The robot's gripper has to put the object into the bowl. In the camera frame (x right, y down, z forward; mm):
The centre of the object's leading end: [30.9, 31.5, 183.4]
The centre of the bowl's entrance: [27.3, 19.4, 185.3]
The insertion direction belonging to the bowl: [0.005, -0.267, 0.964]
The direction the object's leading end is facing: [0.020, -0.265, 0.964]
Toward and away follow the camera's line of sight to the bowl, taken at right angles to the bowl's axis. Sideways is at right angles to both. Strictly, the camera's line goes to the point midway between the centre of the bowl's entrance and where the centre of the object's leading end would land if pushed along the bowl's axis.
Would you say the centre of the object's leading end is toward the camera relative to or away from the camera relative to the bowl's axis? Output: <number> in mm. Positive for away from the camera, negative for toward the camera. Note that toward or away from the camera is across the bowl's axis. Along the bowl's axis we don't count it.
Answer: 11.7
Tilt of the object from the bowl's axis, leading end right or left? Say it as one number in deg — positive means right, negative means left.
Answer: 0.8
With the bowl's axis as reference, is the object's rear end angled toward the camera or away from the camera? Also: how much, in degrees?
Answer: toward, 0.4°
